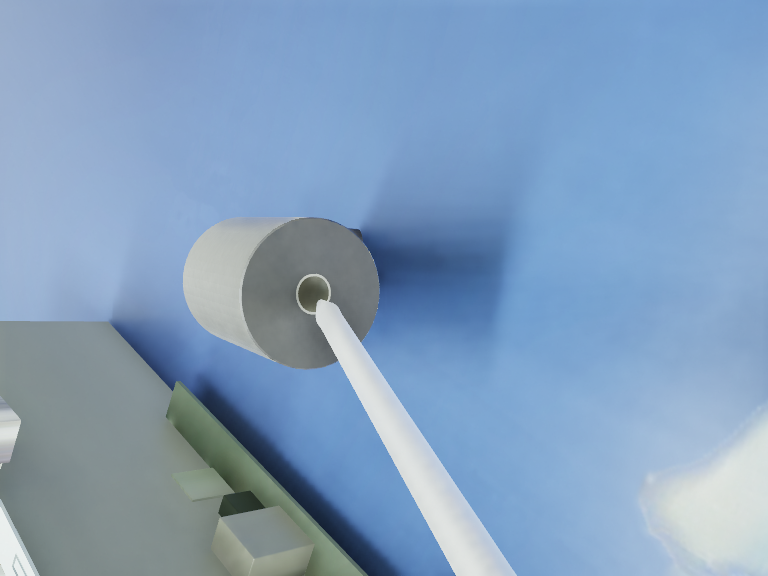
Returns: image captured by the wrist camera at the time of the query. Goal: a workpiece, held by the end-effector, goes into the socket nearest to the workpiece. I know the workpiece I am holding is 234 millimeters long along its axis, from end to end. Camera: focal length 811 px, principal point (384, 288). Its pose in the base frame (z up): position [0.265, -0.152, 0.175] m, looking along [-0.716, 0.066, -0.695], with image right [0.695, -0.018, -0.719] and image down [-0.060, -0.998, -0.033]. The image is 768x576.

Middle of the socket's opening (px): (313, 294)
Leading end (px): (320, 303)
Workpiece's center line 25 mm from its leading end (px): (338, 336)
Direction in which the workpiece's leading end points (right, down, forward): [-0.22, -0.25, 0.94]
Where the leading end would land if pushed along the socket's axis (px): (316, 302)
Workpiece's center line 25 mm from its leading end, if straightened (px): (371, 315)
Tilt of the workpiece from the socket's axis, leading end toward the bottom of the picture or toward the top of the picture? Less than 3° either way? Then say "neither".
Up
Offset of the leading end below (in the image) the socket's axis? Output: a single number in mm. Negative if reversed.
1.8
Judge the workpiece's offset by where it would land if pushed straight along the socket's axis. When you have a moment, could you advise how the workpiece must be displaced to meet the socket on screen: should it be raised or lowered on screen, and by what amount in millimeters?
Raised, 1.8 mm
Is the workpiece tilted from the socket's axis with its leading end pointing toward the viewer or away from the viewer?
Away
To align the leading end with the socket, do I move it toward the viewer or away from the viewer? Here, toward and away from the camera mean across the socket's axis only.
Toward
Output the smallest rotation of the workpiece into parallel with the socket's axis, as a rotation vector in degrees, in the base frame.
[-1, 15, 11]
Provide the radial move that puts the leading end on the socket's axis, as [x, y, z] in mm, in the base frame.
[0.0, 2.0, 1.0]
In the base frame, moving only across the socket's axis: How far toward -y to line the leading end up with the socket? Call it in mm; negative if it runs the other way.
-2.0
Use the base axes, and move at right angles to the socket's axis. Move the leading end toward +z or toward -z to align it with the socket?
+z
